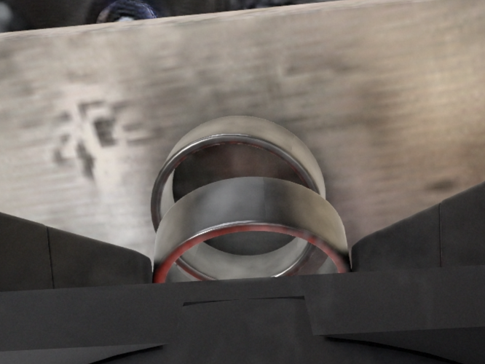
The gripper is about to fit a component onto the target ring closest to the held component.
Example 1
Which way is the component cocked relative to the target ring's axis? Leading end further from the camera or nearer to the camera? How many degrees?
Nearer, 17°
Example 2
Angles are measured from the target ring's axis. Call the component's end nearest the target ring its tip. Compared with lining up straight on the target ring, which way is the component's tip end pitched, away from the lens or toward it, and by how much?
Toward the lens, 17°
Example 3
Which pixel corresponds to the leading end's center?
(250, 243)
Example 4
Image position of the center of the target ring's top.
(235, 216)
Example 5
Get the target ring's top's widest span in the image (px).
177 px
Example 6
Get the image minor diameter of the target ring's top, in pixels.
154 px
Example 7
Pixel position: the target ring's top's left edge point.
(150, 192)
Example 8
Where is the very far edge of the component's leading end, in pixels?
(227, 300)
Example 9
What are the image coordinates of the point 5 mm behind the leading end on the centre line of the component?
(251, 263)
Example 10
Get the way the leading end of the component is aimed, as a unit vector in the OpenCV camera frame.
[-0.01, -0.68, 0.73]
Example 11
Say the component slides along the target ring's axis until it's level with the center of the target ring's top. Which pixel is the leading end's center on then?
(256, 218)
